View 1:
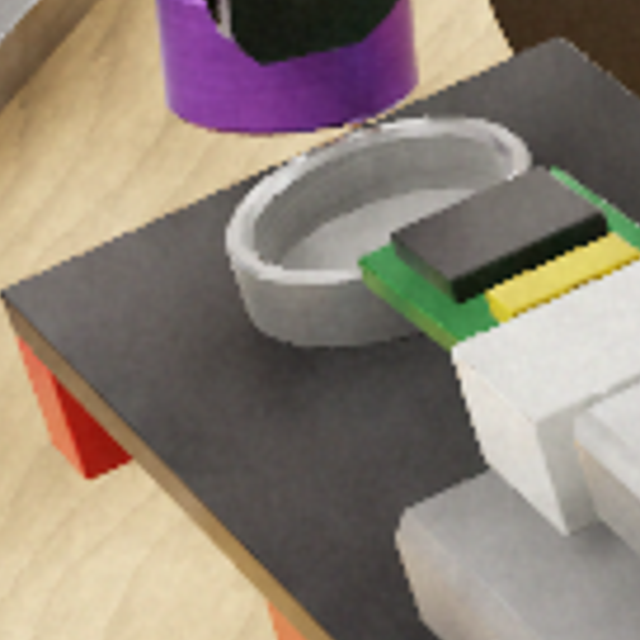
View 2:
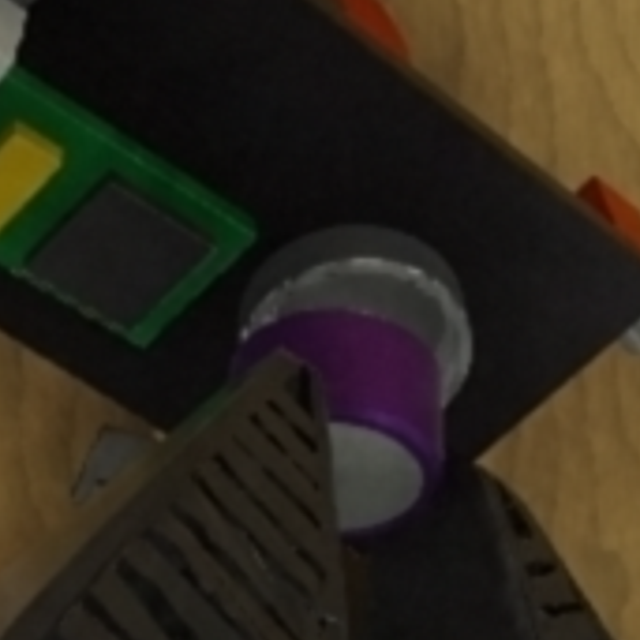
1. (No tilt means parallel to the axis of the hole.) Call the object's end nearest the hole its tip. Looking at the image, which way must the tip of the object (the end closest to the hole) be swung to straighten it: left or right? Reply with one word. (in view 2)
left
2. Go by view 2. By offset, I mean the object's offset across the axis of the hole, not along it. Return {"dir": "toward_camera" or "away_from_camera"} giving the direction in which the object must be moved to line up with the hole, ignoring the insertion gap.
{"dir": "away_from_camera"}
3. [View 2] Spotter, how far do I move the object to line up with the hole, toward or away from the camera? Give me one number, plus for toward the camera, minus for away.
-11 mm
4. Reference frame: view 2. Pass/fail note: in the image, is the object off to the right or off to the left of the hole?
Off to the left
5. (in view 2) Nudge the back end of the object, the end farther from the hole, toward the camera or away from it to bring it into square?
Toward the camera
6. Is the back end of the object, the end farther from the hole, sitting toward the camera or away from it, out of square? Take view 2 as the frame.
Away from it
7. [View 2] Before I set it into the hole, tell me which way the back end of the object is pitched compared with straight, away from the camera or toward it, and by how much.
Away from the camera by 11°
